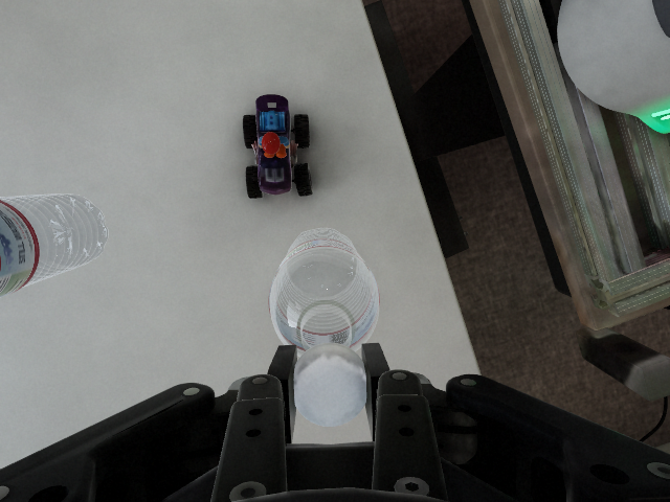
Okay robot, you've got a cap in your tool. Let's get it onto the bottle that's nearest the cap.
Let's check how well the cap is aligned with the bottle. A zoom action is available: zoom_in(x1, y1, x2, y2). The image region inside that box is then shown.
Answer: zoom_in(220, 310, 390, 480)
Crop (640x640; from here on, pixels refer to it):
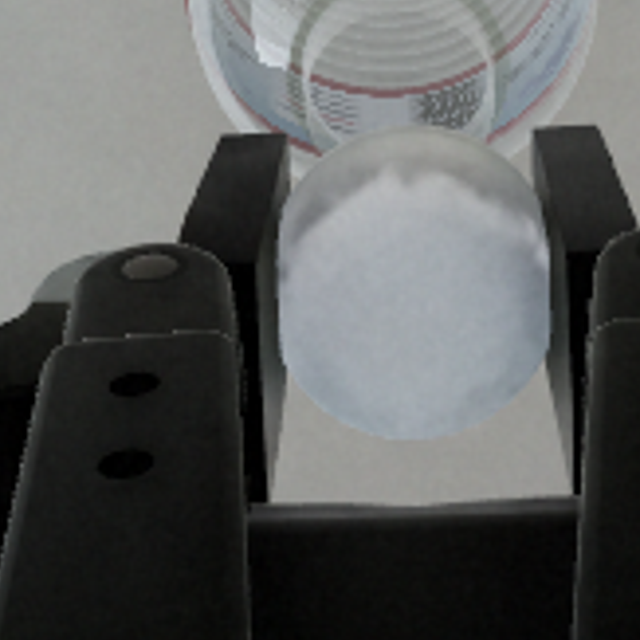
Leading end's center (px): [412, 259]
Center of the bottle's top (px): [399, 102]
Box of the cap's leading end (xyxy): [271, 122, 551, 393]
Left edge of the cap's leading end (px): [272, 269]
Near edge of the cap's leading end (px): [403, 122]
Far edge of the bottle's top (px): [405, 193]
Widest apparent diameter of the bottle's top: 191 px
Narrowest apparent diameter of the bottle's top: 180 px
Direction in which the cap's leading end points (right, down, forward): [-0.03, -0.09, 1.00]
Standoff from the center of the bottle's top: 26.5 mm
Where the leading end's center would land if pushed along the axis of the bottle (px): [405, 156]
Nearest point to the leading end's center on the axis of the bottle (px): [406, 196]
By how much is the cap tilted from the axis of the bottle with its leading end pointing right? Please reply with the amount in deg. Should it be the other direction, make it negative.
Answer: +0.6
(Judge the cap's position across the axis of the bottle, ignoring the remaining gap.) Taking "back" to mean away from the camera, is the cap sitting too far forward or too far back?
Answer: too far back
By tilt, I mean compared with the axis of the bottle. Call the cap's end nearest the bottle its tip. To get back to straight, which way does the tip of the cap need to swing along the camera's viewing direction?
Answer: Toward the camera
